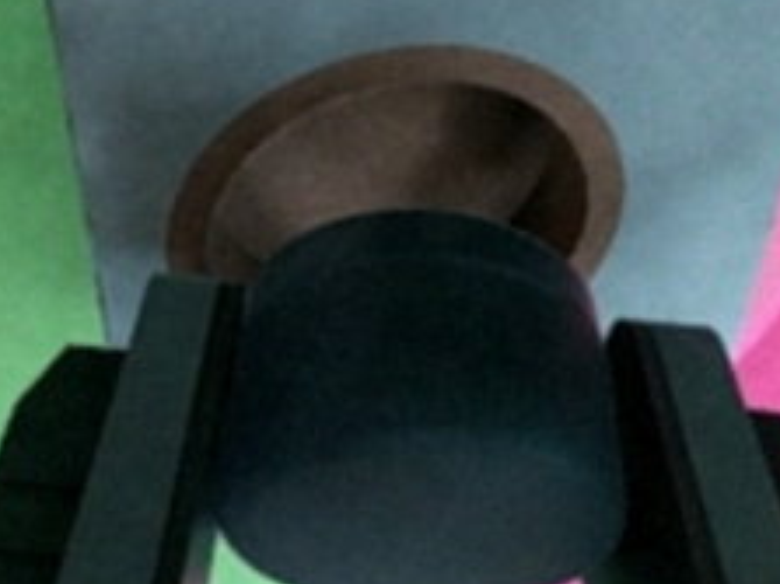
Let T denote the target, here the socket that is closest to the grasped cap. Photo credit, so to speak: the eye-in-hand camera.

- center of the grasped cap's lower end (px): (417, 314)
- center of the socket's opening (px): (402, 236)
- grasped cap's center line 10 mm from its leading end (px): (419, 431)
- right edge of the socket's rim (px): (588, 185)
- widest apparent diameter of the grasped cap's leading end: 352 px
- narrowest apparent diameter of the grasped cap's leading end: 200 px
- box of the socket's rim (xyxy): [207, 80, 588, 365]
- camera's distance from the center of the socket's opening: 9.3 cm
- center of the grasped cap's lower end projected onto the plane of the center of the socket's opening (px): (397, 240)
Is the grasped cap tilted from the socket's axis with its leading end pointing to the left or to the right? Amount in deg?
right, 12 degrees
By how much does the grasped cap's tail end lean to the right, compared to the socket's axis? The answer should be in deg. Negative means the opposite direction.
-12
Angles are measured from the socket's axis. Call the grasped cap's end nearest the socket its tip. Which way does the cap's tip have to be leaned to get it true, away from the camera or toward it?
Away
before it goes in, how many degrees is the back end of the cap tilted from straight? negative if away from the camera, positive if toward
-6°
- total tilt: 13 degrees
